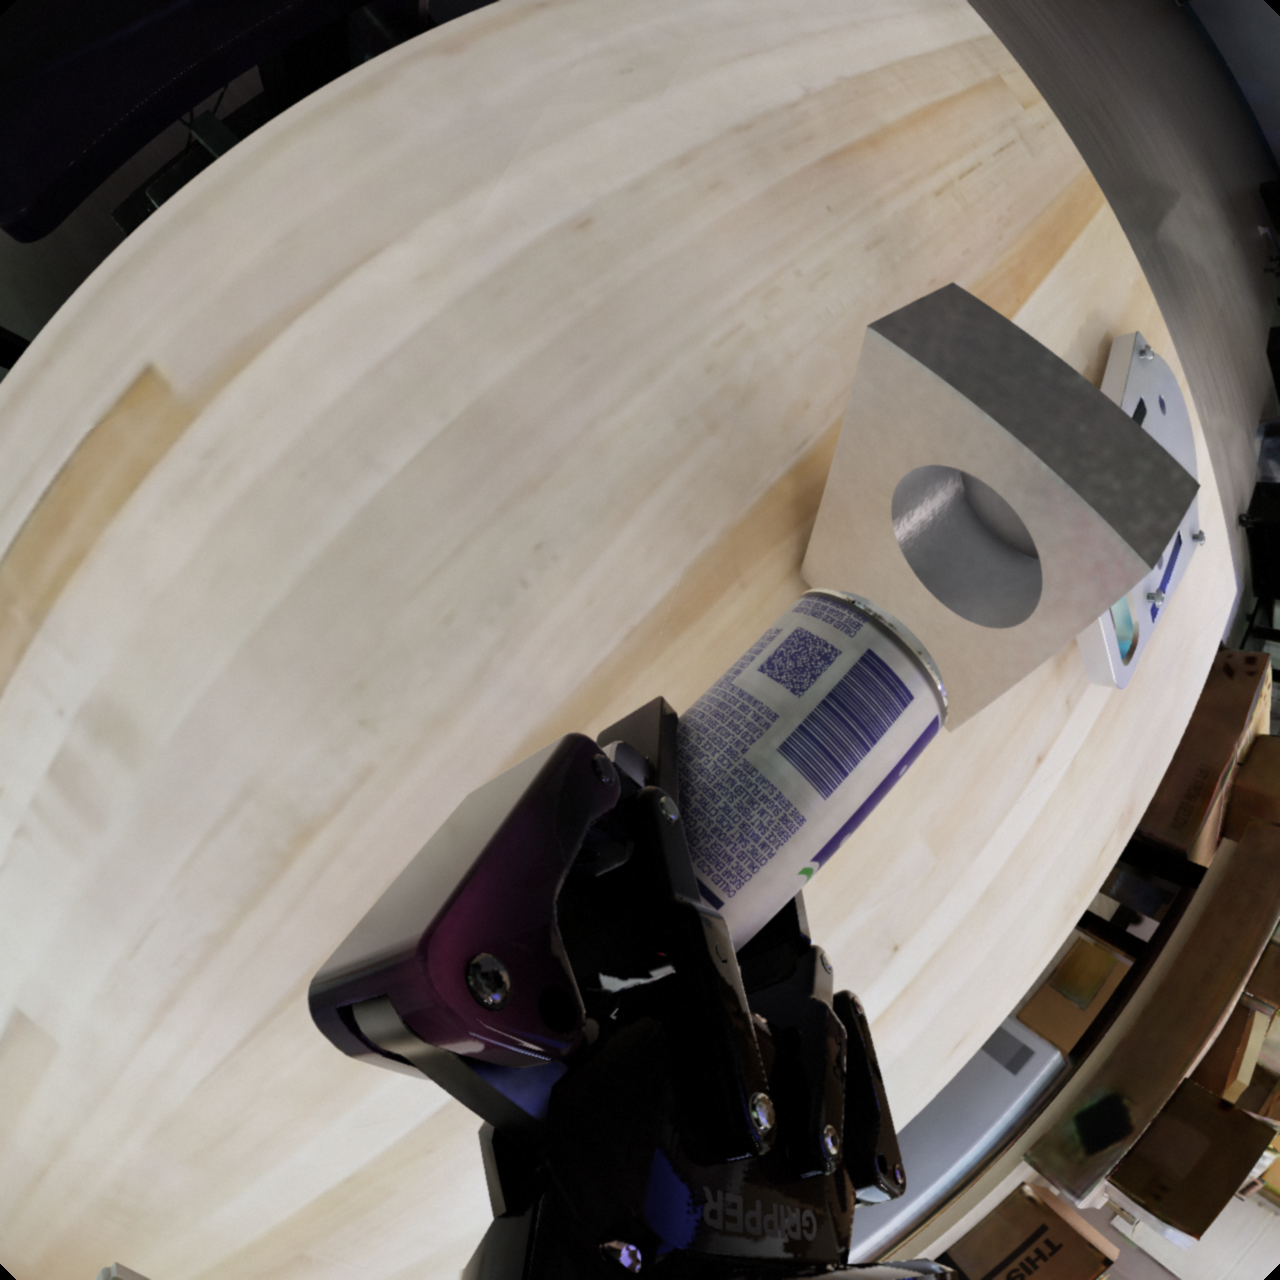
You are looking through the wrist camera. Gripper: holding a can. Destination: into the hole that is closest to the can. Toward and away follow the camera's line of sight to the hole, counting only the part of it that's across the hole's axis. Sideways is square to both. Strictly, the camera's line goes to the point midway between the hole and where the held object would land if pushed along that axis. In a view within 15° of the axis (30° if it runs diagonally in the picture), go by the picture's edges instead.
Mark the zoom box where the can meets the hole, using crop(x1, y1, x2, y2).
crop(510, 360, 1100, 950)
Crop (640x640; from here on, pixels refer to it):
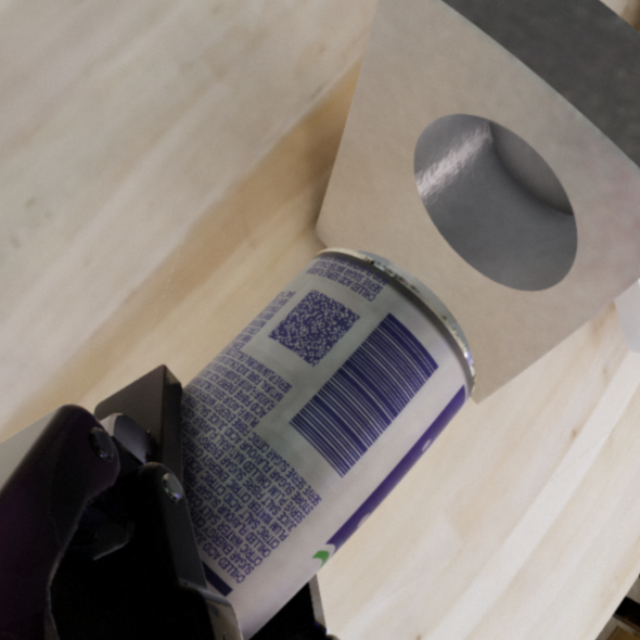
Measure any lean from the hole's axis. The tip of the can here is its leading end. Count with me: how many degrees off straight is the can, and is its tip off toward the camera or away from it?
4 degrees, toward the camera.
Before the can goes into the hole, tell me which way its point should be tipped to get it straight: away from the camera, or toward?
Away
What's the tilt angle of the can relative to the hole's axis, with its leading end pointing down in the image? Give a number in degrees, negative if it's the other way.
-6
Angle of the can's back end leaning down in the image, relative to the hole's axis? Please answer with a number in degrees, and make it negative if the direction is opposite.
+6
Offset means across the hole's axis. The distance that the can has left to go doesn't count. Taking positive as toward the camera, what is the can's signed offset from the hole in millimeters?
-11.5 mm
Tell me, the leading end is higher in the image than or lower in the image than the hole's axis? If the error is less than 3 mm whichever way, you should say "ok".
lower
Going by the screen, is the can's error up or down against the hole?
The error is down on the screen.
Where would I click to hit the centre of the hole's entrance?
x=491, y=206
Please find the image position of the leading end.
x=402, y=315
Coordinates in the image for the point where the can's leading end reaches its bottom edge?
x=465, y=377
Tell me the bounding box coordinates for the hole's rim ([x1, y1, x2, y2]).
[413, 113, 577, 291]
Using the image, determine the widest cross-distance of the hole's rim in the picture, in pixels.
205
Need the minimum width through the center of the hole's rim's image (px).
127
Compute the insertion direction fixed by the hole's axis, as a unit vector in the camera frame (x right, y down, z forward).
[0.79, -0.58, 0.19]
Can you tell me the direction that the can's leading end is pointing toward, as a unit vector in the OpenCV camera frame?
[0.72, -0.68, 0.15]
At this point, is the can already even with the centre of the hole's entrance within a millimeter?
no
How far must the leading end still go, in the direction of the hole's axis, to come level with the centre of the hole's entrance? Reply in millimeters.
36.1 mm
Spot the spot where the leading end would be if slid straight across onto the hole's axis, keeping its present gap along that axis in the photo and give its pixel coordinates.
x=405, y=285
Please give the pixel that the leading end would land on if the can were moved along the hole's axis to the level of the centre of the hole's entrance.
x=484, y=238
